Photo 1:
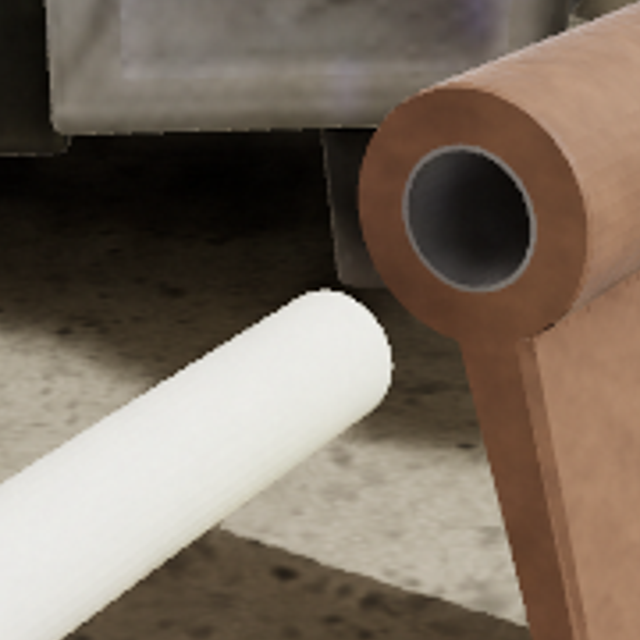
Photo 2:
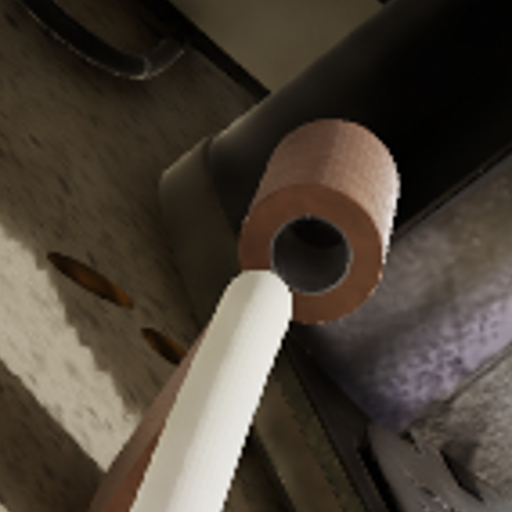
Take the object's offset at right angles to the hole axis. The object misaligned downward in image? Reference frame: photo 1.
Yes

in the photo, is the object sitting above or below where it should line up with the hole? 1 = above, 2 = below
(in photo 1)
2

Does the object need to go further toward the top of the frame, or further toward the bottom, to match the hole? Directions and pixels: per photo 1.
Further toward the top

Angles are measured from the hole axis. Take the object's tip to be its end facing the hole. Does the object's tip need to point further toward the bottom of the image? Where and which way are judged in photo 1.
Yes

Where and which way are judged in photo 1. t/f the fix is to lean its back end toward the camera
true

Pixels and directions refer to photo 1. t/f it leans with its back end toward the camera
false

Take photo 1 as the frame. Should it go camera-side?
Yes.

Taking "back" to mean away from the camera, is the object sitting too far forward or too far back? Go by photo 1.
too far back
